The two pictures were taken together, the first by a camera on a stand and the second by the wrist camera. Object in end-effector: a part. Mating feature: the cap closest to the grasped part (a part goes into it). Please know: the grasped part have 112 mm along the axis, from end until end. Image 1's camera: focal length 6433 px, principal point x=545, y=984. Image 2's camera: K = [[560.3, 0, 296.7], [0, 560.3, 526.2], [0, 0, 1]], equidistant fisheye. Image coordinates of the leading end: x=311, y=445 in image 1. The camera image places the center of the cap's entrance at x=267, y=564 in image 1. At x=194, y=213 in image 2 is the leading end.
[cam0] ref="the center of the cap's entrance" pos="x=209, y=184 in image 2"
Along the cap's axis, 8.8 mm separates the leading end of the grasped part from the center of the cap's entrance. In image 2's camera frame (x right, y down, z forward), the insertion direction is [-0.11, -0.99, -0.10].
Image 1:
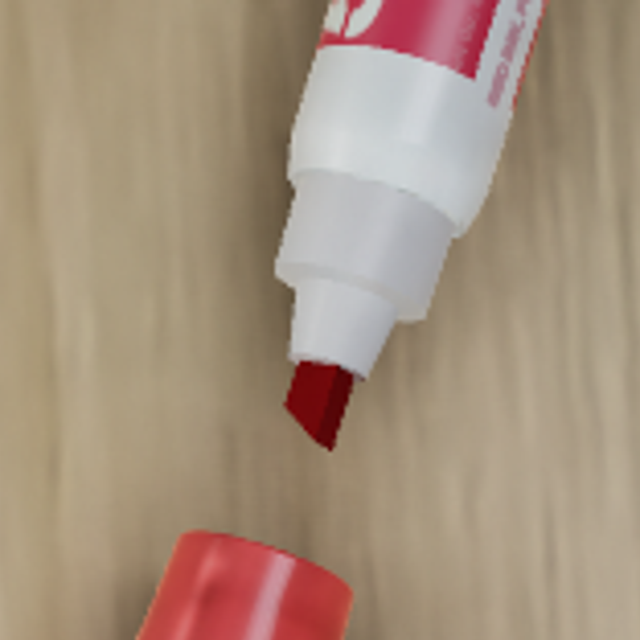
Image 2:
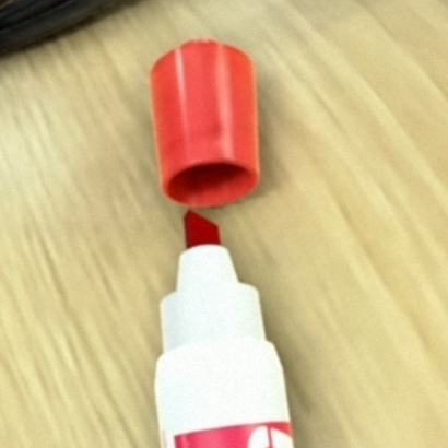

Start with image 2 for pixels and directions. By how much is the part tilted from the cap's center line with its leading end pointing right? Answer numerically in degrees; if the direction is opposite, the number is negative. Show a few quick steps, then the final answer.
Leading end at x=194, y=213
30 mm back along its center line: x=218, y=426
If it were straight, that would be at x=213, y=426
The difference has a component of 5.2 px right
At about 7.88 px/mm, that's 5.2 / 7.88 = 0.7 mm
Its back end leans asin(0.7 / 30) = 1° that way, so its leading end points left
So: -1
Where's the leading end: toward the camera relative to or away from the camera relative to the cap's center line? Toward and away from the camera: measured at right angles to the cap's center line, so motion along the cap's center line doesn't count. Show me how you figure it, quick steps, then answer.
Image 2: leading end at x=194, y=213, cap at x=209, y=184
Image 1: leading end at x=311, y=445, cap at x=267, y=564
Let g be the gap along the axis, d the offset away from image 2's camera, and s the offset to the right in image 2
s ≈ -2.6 mm
In image 2 it looks 3.8 mm out along the axis: 0.86 g + 0.5 d + 0.01 s = 3.8
In image 1 it looks 10.1 mm out along the axis: 0.98 g - 0.18 d - 0.05 s = 10.1
Solving: g = 8.8 mm, d = -7.5 mm
So: toward
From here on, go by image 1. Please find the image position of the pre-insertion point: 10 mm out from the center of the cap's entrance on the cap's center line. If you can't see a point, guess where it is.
x=305, y=448
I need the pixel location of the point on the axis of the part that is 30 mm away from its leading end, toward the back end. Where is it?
x=418, y=95
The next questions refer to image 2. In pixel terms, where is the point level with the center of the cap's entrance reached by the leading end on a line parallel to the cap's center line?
x=190, y=161
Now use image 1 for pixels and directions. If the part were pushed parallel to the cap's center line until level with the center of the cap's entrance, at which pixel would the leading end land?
x=277, y=548
